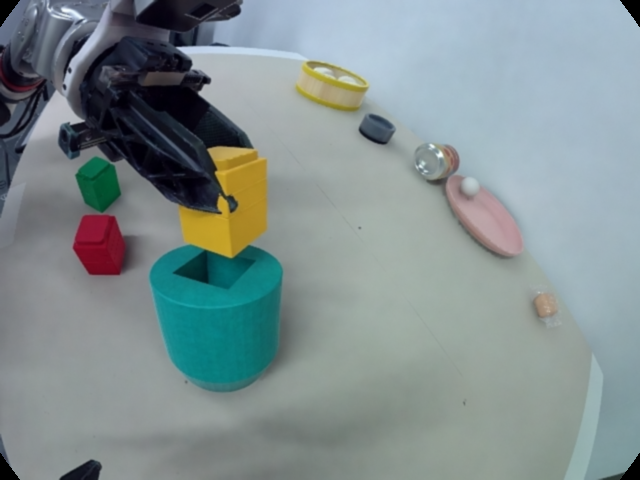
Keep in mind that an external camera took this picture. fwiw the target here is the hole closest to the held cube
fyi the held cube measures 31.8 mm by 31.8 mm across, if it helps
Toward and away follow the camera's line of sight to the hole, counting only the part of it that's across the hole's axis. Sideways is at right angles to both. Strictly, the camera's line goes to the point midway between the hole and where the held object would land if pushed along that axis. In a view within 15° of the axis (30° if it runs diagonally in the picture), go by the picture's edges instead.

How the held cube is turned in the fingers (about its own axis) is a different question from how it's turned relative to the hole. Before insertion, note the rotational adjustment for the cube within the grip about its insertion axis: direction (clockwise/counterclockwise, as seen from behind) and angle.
Counterclockwise, 9°

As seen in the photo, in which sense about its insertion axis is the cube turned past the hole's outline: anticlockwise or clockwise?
clockwise

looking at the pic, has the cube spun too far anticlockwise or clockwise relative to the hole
clockwise

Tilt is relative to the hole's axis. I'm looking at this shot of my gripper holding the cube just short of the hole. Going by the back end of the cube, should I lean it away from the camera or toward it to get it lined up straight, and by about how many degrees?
Away from the camera, 7°

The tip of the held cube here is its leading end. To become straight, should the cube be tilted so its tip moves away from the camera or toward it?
It should be tilted so its tip moves toward the camera.

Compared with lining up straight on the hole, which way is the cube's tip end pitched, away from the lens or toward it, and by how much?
Away from the lens, 7°

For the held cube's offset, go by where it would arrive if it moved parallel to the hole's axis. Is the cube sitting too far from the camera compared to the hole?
Yes

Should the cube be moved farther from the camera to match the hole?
No

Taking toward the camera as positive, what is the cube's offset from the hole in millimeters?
-4 mm

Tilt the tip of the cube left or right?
Left

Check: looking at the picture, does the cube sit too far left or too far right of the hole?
Too far right
